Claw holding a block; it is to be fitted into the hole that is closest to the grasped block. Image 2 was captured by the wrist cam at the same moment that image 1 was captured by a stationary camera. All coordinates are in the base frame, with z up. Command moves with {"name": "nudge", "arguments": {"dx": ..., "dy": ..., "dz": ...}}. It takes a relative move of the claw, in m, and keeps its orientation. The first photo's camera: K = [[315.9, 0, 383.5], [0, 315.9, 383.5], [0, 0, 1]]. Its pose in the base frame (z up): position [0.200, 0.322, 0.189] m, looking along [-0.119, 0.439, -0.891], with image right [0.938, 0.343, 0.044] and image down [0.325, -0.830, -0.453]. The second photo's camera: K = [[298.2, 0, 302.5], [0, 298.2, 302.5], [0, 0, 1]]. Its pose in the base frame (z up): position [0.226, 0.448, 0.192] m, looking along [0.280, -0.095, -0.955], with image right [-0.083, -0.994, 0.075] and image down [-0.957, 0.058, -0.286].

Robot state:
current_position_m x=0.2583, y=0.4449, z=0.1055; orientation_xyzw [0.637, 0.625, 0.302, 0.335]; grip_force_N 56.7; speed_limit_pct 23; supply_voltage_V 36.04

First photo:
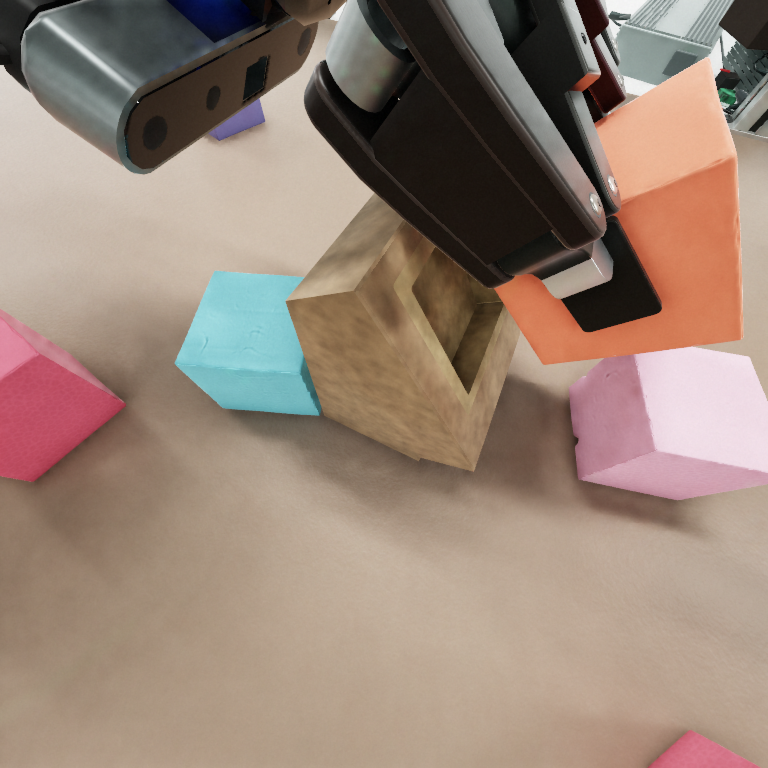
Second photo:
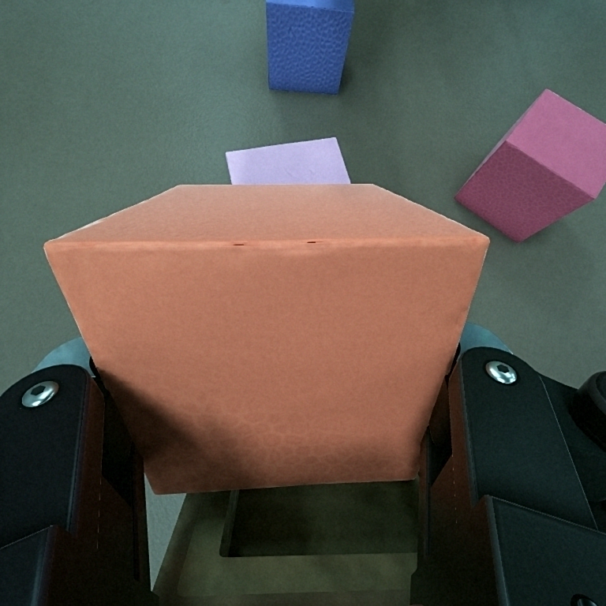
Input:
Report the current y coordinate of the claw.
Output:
0.4449 m

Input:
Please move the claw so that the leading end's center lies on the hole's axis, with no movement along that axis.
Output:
{"name": "nudge", "arguments": {"dx": -0.0037, "dy": -0.0178, "dz": 0.0031}}
